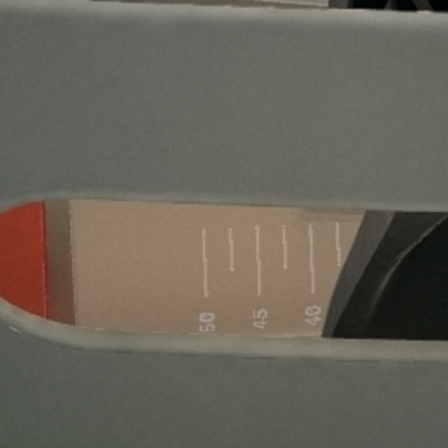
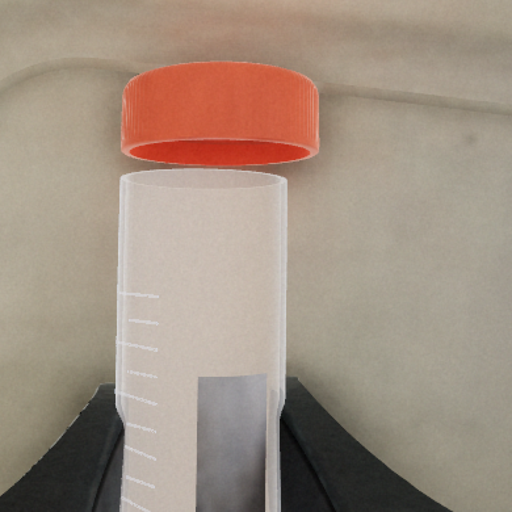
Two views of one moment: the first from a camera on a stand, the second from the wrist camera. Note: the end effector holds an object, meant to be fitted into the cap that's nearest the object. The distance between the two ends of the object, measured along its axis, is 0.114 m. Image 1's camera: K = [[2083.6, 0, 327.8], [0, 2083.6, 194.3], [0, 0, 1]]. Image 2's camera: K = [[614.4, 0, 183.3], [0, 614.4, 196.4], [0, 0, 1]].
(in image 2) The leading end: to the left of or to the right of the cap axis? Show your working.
Leading end at x=203, y=180, cap at x=219, y=154
Gap along the axis ≈ 4.6 mm
Pushed straight in, it lands at x=203, y=155
Its miss has a component of 15.5 px to the left
Scale that way ≈ 5.57 px/mm
Offset = 15.5 / 5.57 = 2.8 mm
=> Left

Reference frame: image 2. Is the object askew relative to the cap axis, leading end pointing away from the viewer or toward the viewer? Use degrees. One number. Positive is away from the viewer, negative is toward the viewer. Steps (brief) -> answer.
Leading end at x=203, y=180
50 mm back along its center line: x=198, y=467
If it were straight, that would be at x=199, y=465
The difference has a component of 2.5 px toward the viewer
At about 2.11 px/mm, that's 2.5 / 2.11 = 1.2 mm
Its tail end leans asin(1.2 / 50) = 1° that way, so its leading end points away from the viewer
=> 1

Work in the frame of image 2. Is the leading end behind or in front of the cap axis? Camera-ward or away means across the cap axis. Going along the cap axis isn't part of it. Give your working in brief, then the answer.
Image 2: leading end at x=203, y=180, cap at x=219, y=154
Image 1: leading end at x=74, y=261, cap at x=44, y=243
Let g be the gap along the axis, d the offset away from image 2's camera, and s the offset to the right in image 2
s ≈ -2.8 mm
In image 2 it looks 4.8 mm out along the axis: 0.99 g + 0.14 d = 4.8
In image 1 it looks 3.1 mm across the axis (down is positive): 0.67 d - 0.74 s = 3.1
Solving: g = 4.6 mm, d = 1.5 mm
=> Behind
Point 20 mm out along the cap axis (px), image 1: x=171, y=239
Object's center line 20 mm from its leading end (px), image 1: x=200, y=255
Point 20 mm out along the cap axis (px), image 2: x=217, y=266
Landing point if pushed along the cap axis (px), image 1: x=45, y=263

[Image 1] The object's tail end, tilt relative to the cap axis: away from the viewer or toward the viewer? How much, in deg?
1° toward

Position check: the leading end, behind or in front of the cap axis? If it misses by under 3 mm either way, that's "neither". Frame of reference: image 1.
neither

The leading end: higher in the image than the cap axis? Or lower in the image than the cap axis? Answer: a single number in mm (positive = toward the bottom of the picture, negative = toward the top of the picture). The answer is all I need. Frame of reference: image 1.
3.1

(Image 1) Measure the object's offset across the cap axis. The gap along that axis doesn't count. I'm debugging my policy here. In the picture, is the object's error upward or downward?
Downward
